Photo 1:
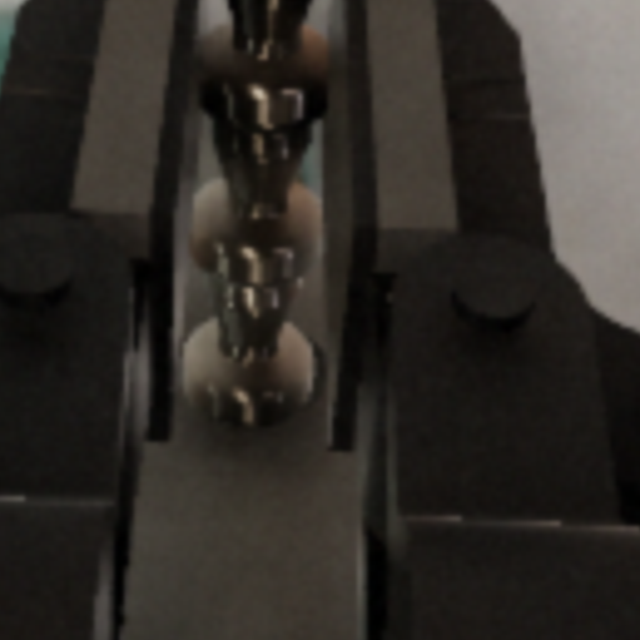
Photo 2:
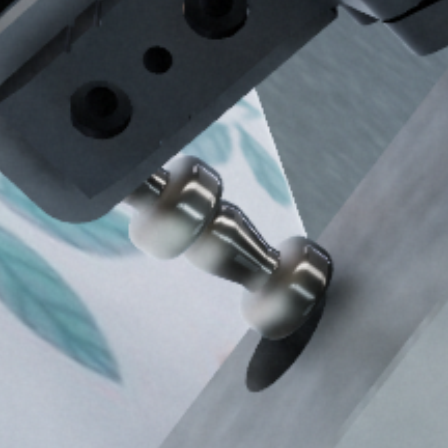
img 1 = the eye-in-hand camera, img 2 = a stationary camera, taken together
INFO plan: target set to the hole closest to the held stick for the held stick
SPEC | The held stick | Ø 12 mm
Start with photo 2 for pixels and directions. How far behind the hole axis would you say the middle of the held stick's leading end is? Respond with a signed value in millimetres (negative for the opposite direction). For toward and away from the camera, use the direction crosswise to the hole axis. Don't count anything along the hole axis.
-3
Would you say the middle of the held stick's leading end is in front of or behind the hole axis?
In front
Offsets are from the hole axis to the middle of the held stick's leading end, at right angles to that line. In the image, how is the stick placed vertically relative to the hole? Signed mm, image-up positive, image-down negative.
+5 mm
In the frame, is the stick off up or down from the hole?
up
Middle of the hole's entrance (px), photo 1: (254, 369)
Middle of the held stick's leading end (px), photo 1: (246, 393)
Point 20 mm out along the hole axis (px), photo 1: (261, 194)
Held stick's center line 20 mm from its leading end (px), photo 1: (256, 216)
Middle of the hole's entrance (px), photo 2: (285, 338)
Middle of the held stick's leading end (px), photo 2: (305, 301)
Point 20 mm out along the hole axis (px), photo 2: (145, 241)
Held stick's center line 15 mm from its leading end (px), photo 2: (201, 226)
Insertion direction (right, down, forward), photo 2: [0.77, 0.54, 0.33]
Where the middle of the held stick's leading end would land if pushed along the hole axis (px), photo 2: (315, 308)
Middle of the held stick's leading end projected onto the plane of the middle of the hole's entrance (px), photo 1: (246, 405)
